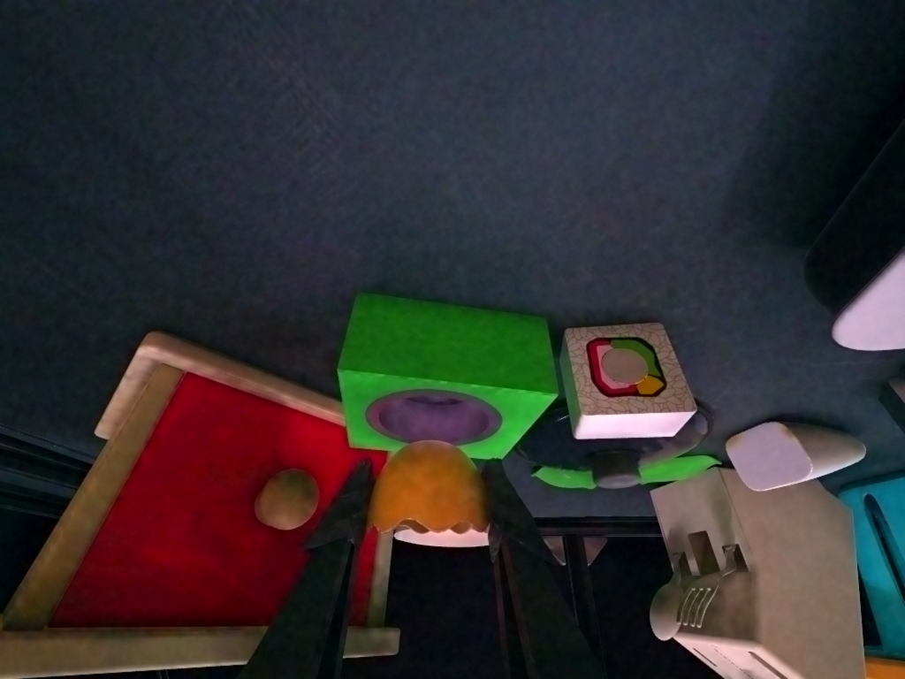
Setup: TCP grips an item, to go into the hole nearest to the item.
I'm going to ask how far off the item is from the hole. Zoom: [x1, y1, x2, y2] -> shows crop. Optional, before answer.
[300, 350, 550, 600]
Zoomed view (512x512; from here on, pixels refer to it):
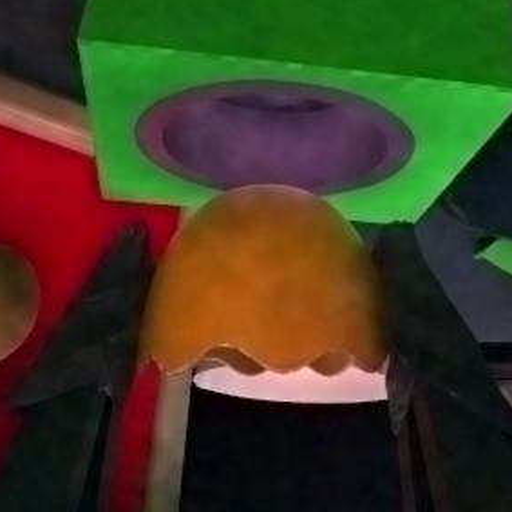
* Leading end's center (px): (270, 187)
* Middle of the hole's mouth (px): (274, 147)
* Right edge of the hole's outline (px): (386, 153)
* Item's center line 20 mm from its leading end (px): (265, 303)
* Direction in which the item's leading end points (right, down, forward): [0.01, -0.87, 0.49]
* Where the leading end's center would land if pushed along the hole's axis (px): (272, 153)
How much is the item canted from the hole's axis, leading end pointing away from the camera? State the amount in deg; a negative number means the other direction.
-7
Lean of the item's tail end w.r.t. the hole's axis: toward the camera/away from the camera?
Away
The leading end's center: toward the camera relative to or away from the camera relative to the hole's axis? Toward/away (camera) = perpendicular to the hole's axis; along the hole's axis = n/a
Away
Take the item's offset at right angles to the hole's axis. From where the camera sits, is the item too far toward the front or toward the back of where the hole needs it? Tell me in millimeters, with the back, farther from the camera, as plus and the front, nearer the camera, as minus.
+2.8 mm
